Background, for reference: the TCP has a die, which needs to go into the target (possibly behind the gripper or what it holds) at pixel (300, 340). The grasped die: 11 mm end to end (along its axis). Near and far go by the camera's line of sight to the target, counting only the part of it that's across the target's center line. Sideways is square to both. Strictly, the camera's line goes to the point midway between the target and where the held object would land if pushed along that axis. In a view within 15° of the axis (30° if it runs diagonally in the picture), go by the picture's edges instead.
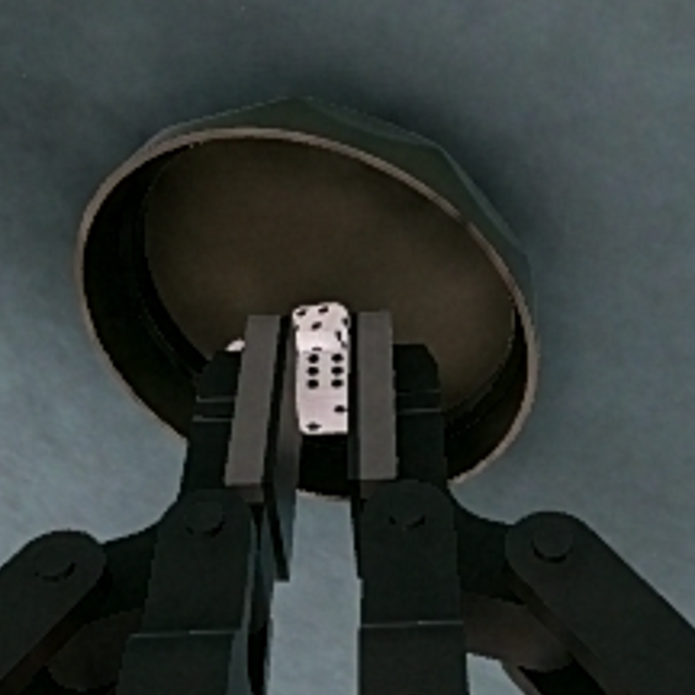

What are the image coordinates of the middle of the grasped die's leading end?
[327, 364]

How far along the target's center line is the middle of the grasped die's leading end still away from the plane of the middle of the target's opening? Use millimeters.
5.1 mm

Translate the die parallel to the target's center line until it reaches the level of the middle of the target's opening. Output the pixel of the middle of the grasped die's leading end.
[336, 345]

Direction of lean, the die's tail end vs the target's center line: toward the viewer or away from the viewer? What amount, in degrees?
4° away

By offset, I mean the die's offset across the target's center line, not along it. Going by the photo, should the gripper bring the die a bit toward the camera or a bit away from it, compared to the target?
A bit away from the camera, 2.6 mm.

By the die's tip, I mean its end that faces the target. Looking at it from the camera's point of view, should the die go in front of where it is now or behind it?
behind

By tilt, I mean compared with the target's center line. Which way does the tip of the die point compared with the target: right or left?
Left

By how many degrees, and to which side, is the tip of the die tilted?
18° to the left
